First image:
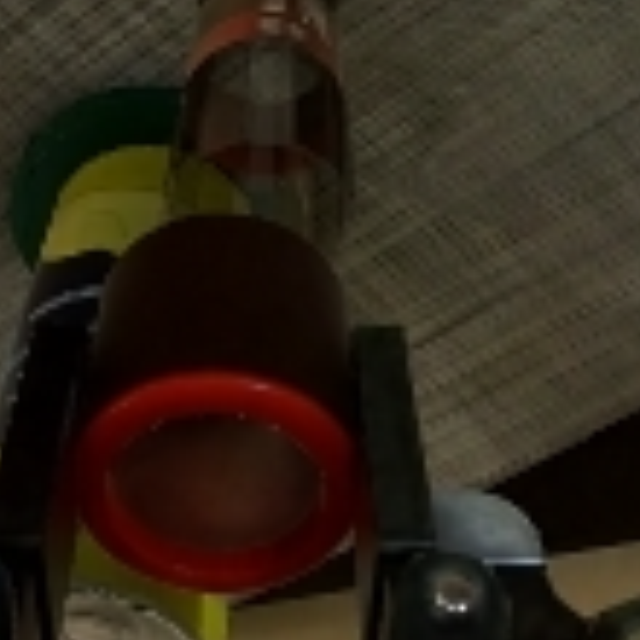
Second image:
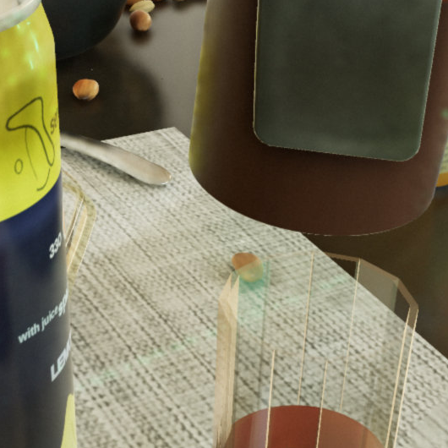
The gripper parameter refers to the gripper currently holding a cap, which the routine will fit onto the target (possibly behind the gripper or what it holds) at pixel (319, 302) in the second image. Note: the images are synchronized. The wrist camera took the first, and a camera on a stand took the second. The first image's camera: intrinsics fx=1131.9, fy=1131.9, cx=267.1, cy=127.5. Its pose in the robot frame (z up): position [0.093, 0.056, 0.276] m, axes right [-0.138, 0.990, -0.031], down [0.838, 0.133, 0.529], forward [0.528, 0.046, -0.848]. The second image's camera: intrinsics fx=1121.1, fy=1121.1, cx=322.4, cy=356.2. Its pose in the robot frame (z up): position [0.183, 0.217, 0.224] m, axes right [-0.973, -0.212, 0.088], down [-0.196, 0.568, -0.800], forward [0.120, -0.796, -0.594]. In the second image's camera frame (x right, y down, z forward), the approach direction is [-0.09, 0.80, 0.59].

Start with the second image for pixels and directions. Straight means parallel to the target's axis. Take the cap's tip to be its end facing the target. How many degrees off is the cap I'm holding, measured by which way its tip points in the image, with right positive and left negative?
-3°

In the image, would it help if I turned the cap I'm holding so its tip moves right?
Yes

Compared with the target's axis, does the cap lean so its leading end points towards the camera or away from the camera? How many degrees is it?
away, 1°

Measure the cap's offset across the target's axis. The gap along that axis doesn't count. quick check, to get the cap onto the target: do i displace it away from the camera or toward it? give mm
toward the camera, 4.3 mm

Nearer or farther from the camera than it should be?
farther
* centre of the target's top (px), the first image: [256, 217]
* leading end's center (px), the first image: [224, 316]
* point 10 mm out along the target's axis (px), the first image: [254, 253]
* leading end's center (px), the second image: [312, 170]
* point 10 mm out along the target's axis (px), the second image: [324, 250]
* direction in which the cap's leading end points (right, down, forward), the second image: [-0.15, 0.78, 0.61]
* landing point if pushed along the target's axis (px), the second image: [301, 286]
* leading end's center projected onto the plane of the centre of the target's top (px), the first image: [232, 231]

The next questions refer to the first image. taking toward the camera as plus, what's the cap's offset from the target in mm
-3.6 mm

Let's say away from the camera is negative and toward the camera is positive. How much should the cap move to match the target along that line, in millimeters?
+3.6 mm
